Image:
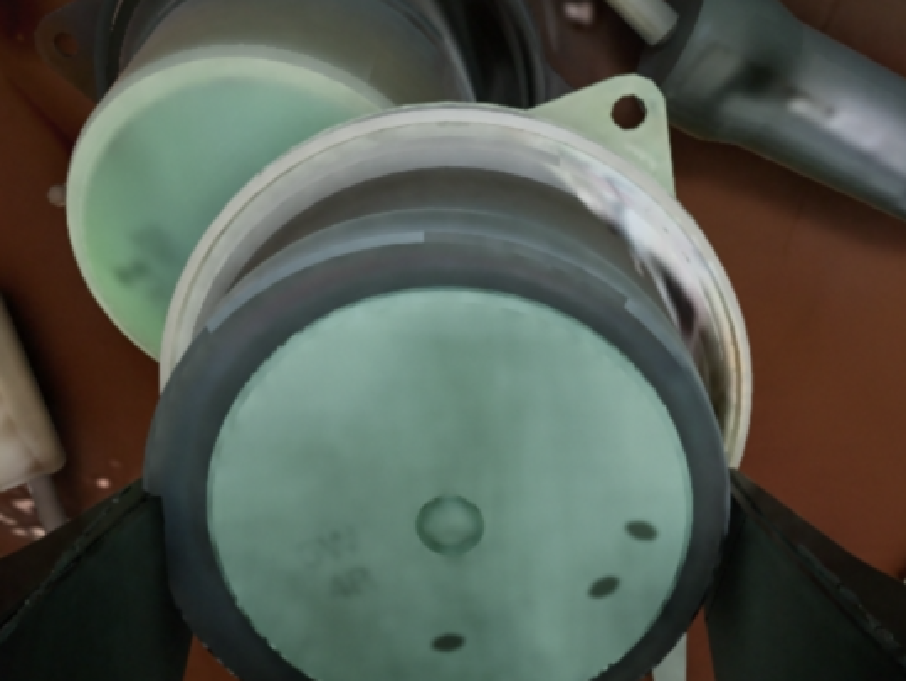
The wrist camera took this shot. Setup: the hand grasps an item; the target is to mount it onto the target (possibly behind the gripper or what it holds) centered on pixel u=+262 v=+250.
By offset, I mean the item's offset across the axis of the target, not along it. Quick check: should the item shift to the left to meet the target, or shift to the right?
It should shift to the left.
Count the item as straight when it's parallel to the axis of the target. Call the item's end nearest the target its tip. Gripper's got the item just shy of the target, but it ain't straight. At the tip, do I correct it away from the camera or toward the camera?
Toward
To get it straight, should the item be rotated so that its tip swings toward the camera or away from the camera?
Toward the camera
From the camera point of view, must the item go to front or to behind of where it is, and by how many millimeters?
To front, 1.8 mm
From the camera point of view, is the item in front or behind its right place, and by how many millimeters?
Behind, 1.8 mm
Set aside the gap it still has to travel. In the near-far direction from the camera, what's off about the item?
It's too far from the camera.
